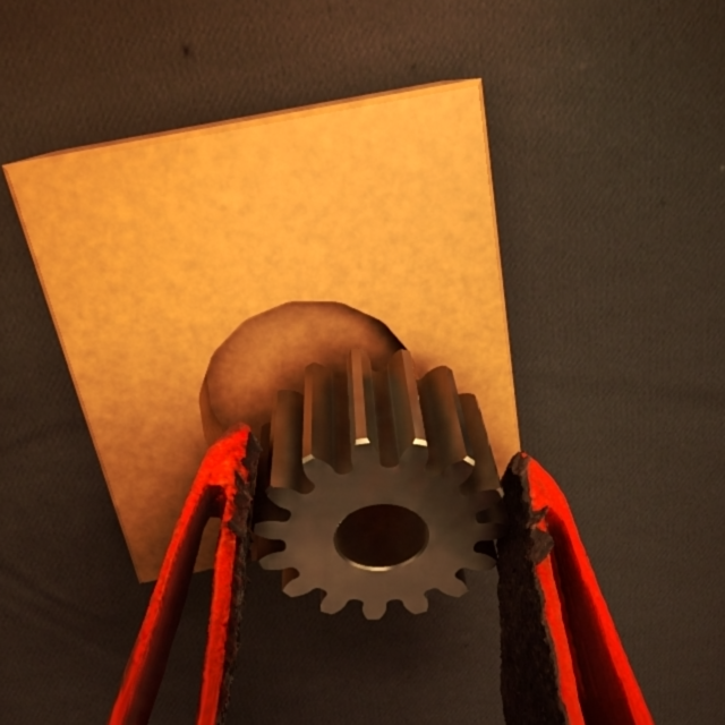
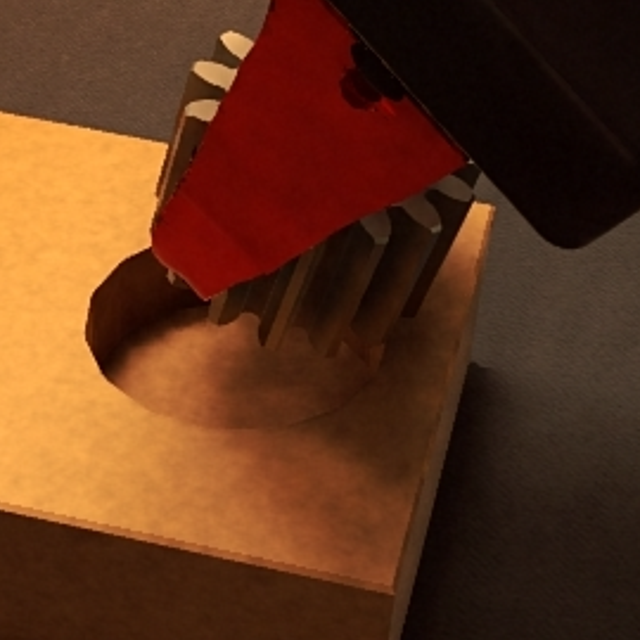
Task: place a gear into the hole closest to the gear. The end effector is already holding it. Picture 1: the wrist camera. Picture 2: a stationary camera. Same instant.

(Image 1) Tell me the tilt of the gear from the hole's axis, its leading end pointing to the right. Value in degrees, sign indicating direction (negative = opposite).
5

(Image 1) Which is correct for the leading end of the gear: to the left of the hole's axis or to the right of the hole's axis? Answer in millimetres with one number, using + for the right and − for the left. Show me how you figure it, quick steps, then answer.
Leading end at (372, 438), hole at (312, 408)
Gap along the axis ≈ 8.1 mm
Pushed straight in, it lands at (368, 421)
Its miss has a component of 52.8 px to the right
Scale that way ≈ 5.01 px/mm
Offset = 52.8 / 5.01 = 10.5 mm
So: 10.5

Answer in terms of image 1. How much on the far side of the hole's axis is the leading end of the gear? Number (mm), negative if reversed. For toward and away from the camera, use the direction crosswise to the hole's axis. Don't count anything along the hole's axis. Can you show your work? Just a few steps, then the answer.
Image 1: leading end at (372, 438), hole at (312, 408)
Image 2: leading end at (291, 244), hole at (237, 323)
Let g be the gap along the axis, d the offset away from image 1's camera, and s the offset to the right in image 1
s ≈ 10.5 mm
In image 1 it looks 6.9 mm out along the axis: 0.4 g + 0.91 d - 0.08 s = 6.9
In image 2 it looks 11.9 mm out along the axis: 0.75 g - 0.17 d + 0.64 s = 11.9
Solving: g = 8.0 mm, d = 5.0 mm
So: 5.0

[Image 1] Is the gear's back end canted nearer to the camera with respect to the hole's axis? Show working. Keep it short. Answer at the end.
If it were straight, the gear would be seen about 26° from end-on
It's seen about 40° from end-on
Its back end leans 40 - 26 = 14° further from the camera, so its leading end points nearer to the camera
So: no
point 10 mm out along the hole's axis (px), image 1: (314, 429)
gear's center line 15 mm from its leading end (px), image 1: (377, 494)
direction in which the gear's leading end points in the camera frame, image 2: [-0.28, 0.58, 0.76]
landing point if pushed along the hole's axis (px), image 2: (288, 286)
